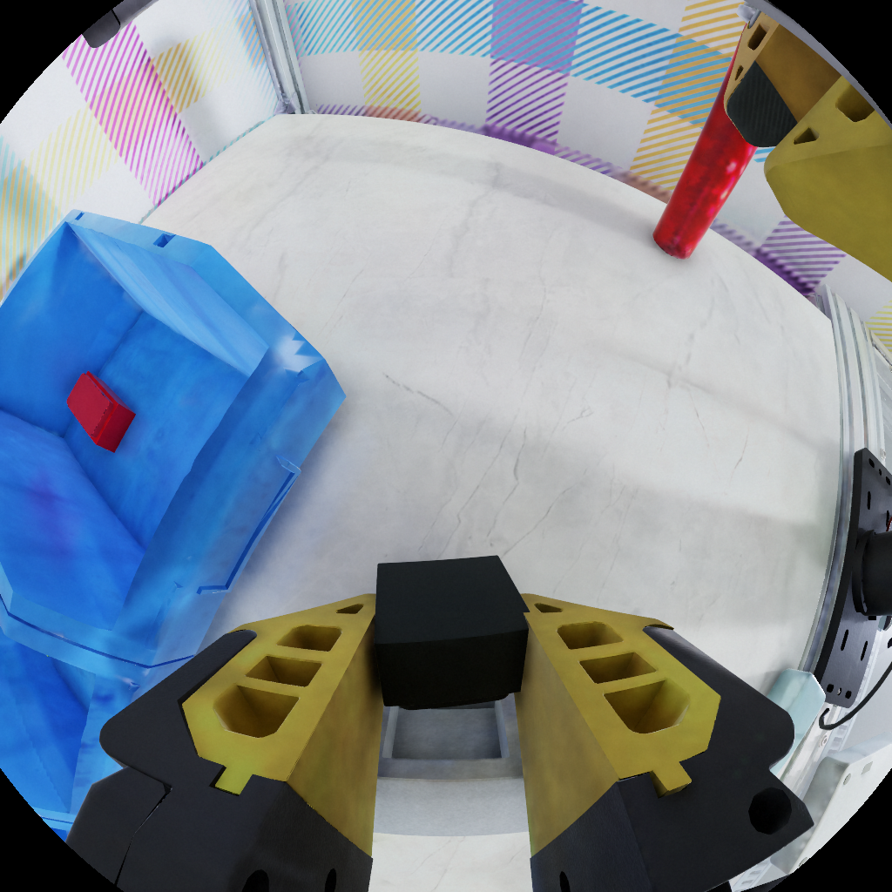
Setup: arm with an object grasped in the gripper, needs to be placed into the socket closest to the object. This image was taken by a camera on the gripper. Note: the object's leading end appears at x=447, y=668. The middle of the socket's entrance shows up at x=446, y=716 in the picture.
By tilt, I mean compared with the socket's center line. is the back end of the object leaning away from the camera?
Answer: no
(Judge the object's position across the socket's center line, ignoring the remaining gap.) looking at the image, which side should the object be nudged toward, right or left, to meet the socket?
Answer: left
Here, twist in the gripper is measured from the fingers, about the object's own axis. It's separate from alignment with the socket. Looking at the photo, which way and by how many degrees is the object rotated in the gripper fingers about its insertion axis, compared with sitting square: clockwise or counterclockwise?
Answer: counterclockwise, 8°
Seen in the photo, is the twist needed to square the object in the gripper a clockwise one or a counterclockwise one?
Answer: It's a clockwise twist.
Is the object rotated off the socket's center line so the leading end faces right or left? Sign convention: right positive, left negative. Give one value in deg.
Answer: 0
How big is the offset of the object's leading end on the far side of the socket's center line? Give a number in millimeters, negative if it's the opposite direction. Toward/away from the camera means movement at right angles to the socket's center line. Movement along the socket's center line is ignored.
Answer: -2
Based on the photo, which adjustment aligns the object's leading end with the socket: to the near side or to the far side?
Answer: Far side
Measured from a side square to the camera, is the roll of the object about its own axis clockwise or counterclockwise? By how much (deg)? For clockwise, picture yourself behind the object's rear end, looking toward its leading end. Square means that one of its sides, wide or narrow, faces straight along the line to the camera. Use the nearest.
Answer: Counterclockwise, 8°
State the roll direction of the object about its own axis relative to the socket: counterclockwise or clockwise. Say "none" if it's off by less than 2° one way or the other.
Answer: Counterclockwise
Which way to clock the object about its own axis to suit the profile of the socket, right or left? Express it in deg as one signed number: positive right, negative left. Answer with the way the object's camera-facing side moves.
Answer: -8
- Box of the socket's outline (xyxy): [381, 679, 509, 757]
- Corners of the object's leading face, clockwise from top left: x=393, y=640, x=487, y=631, x=512, y=698, x=397, y=712
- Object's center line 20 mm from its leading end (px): x=447, y=608
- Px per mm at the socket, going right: 3.5
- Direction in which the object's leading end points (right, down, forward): [0.01, 0.98, 0.20]
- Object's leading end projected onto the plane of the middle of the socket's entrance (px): x=448, y=721
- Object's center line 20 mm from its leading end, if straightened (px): x=447, y=605
